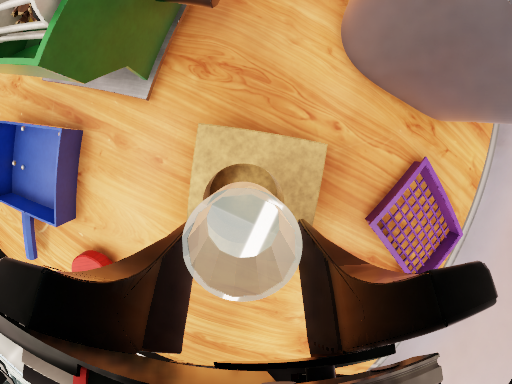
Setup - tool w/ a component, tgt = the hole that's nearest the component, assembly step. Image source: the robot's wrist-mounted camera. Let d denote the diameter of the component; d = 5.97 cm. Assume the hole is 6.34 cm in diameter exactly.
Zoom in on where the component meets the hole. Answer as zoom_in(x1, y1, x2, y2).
zoom_in(170, 150, 350, 330)
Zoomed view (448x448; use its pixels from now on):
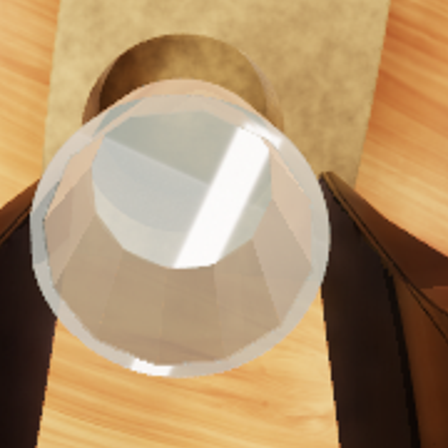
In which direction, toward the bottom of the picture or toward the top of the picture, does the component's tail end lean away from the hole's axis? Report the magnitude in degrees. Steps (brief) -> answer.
Leading end at [182, 176]
50 mm back along its center line: [179, 224]
If it were straight, that would be at [182, 240]
The difference has a component of 15.9 px toward the top of the picture
At about 4.16 px/mm, that's 15.9 / 4.16 = 3.8 mm
Its tail end leans asin(3.8 / 50) = 4° that way, so its leading end points toward the bottom of the picture
Answer: up, 4 degrees
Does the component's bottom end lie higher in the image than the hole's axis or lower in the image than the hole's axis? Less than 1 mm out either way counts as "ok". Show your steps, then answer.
Leading end at [182, 176], hole at [182, 136]
Gap along the axis ≈ 5.1 mm
Pushed straight in, it lands at [182, 172]
Its miss has a component of 35.6 px toward the bottom of the picture
Scale that way ≈ 3.12 px/mm
Offset = 35.6 / 3.12 = 11.4 mm
Answer: lower
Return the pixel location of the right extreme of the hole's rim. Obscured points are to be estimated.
[284, 135]
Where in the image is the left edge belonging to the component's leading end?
[85, 177]
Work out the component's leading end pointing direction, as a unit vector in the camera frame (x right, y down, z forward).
[-0.04, -0.09, 1.00]
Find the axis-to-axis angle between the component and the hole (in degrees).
4 degrees
